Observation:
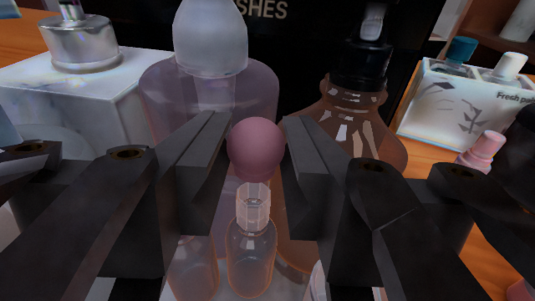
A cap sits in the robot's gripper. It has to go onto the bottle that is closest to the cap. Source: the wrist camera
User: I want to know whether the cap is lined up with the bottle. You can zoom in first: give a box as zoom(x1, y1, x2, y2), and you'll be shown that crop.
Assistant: zoom(190, 90, 330, 230)
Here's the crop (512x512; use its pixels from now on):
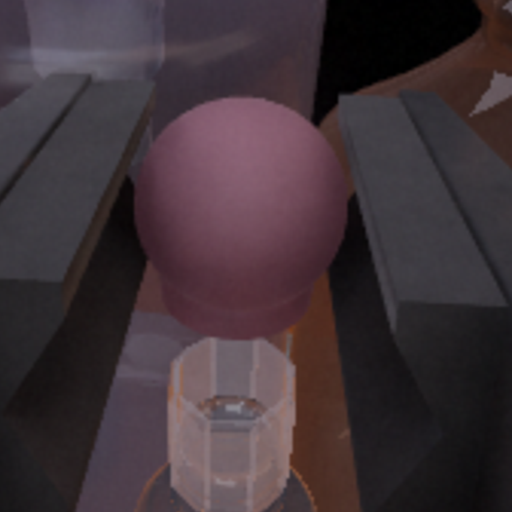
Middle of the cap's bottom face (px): [236, 290]
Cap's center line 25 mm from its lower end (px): [246, 115]
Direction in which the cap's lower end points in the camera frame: [-0.08, 0.82, 0.56]
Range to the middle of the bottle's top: 12.7 cm
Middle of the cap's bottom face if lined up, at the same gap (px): [238, 290]
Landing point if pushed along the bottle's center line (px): [232, 377]
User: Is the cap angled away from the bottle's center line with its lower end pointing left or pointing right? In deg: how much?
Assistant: Left, 1°
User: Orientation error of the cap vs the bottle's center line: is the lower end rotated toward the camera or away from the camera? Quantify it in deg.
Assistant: Toward, 4°
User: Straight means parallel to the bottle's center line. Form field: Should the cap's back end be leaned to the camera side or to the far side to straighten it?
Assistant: The back end should be leaned 4° to the camera side.
